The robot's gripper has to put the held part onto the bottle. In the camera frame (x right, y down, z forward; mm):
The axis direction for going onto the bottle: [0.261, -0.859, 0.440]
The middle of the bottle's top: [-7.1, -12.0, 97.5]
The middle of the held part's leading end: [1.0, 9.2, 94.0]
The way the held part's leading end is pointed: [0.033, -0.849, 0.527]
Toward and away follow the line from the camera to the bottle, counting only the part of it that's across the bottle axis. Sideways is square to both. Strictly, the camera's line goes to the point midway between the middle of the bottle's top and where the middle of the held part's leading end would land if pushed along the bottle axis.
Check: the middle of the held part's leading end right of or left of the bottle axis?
right
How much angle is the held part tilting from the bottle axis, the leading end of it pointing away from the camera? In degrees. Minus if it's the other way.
7
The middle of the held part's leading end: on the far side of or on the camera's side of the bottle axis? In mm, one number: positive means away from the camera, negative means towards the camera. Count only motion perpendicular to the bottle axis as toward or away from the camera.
4.2
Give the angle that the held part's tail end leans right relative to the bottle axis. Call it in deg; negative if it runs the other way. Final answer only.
12
